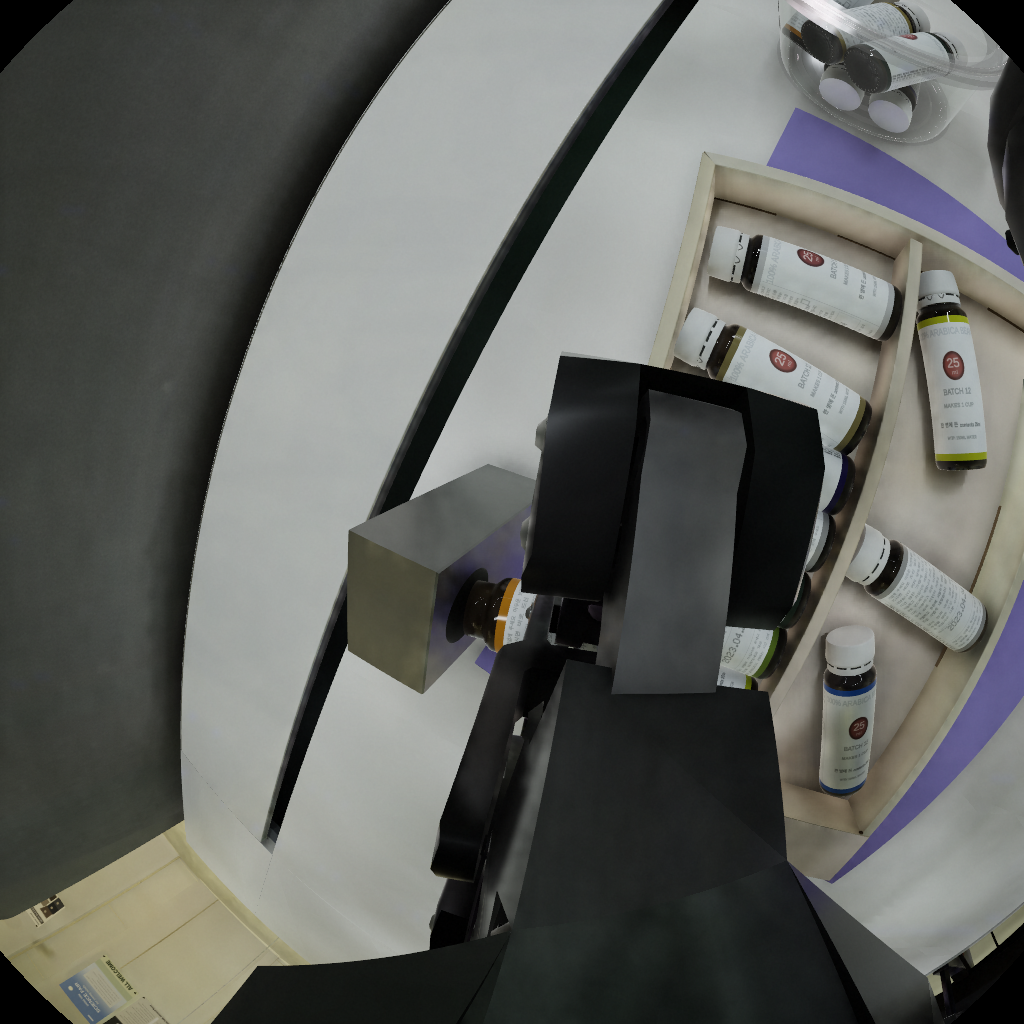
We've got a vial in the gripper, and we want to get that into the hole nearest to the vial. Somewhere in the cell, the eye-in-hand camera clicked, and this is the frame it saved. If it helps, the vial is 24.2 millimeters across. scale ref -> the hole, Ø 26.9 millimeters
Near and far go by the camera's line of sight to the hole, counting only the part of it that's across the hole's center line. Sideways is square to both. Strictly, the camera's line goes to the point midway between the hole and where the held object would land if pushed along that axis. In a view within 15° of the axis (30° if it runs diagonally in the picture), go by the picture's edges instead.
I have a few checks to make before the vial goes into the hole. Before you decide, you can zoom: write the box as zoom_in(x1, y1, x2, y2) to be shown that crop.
zoom_in(410, 530, 540, 660)
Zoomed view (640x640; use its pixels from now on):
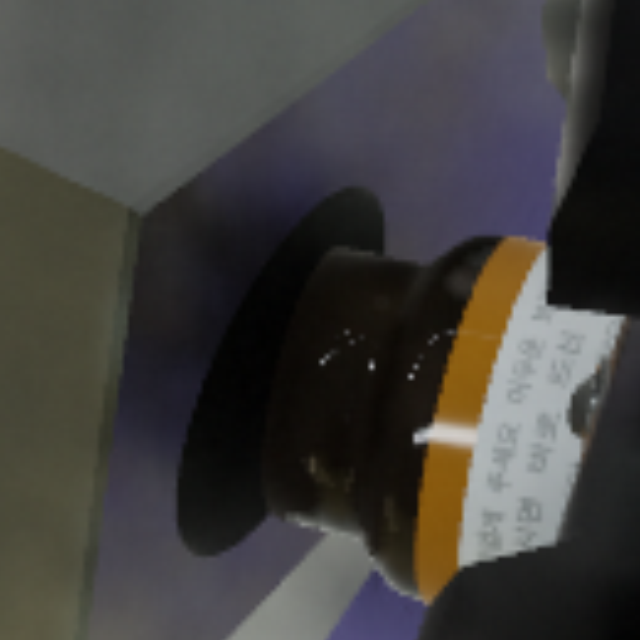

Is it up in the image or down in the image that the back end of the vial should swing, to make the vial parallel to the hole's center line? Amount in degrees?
down, 11 deg

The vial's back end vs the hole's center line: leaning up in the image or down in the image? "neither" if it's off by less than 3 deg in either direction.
up

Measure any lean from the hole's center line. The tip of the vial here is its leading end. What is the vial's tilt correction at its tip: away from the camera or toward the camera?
The tip needs 3° away from the camera.

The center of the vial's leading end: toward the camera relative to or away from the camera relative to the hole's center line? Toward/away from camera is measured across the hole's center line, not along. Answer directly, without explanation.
toward

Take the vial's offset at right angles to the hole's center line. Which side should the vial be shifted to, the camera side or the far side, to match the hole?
The far side, 2.6 mm.

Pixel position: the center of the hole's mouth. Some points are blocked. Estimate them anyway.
(285,373)

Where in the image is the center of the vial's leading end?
(312,383)

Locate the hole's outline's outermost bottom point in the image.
(200,556)

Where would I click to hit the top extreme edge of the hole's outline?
(371,190)

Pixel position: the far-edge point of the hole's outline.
(341,399)

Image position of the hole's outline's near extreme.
(220,343)

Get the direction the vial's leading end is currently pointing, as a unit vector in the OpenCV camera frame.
[-0.96, -0.17, 0.22]

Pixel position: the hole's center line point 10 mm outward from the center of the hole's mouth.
(418,435)

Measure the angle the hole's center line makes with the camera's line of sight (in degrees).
71 deg

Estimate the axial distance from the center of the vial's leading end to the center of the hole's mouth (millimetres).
2.8 mm

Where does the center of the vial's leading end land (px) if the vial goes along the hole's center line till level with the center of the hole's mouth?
(275,366)

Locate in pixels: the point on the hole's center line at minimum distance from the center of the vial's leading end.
(322,390)
